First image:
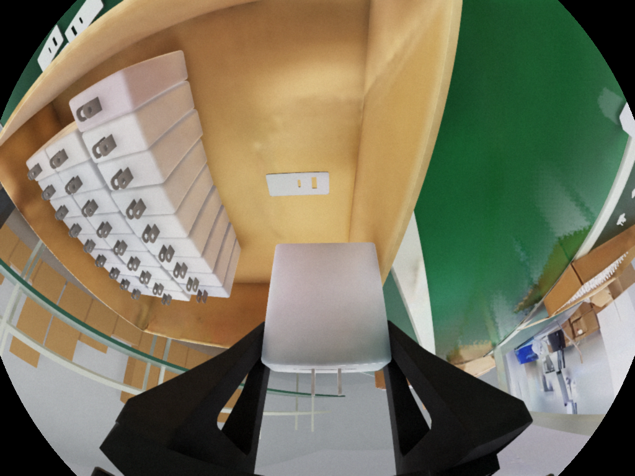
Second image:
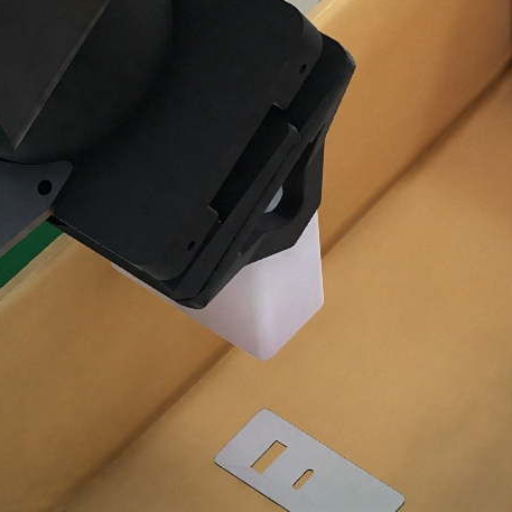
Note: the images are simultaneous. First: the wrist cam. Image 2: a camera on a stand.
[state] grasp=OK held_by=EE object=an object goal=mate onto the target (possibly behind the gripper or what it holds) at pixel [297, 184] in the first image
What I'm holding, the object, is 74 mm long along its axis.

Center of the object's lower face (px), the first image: (325, 257)
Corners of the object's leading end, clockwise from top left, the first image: (274, 243), (375, 241), (369, 268), (282, 269)
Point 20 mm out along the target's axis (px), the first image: (296, 200)
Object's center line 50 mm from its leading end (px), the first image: (326, 344)
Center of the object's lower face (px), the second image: (216, 282)
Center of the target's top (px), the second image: (309, 479)
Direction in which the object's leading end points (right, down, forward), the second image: [0.05, 0.64, 0.77]
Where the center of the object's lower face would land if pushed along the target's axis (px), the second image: (235, 454)
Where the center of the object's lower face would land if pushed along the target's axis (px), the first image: (323, 177)
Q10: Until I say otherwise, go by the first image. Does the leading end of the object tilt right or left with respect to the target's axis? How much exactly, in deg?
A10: Right, 0.3 deg
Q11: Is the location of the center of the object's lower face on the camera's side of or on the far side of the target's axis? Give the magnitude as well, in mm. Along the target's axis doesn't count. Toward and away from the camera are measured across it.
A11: Camera's side, 8 mm
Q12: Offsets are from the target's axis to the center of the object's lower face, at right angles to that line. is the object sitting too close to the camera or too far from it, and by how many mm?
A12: too close to the camera, 8 mm
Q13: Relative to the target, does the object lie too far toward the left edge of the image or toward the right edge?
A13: It lies too far toward the right edge.
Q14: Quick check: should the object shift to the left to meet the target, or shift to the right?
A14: It should shift to the left.
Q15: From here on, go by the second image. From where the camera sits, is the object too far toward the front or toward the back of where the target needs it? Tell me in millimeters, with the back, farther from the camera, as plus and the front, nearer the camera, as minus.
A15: +11 mm
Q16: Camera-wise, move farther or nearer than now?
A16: Nearer
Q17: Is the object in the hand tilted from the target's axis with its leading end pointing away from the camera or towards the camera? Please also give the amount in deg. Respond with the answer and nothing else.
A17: Away, 0.4 deg
